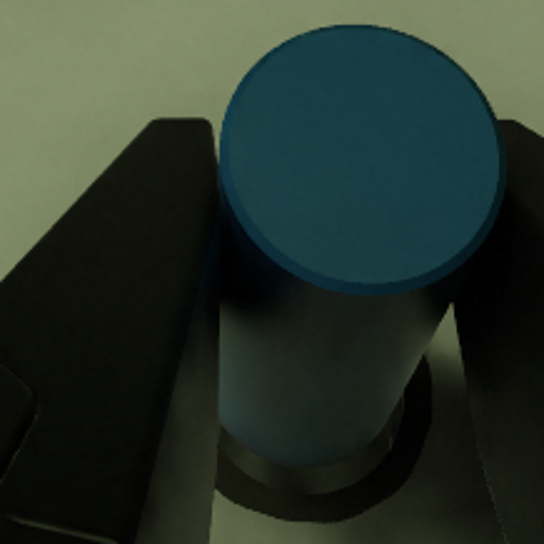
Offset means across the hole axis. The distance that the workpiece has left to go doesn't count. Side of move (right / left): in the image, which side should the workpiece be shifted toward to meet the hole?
Right
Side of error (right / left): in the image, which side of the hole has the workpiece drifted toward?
Left
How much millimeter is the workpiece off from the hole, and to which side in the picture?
0.6 mm to the left
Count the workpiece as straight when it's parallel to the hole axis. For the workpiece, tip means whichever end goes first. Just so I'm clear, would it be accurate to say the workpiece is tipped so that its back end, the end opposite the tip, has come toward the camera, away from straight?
Yes
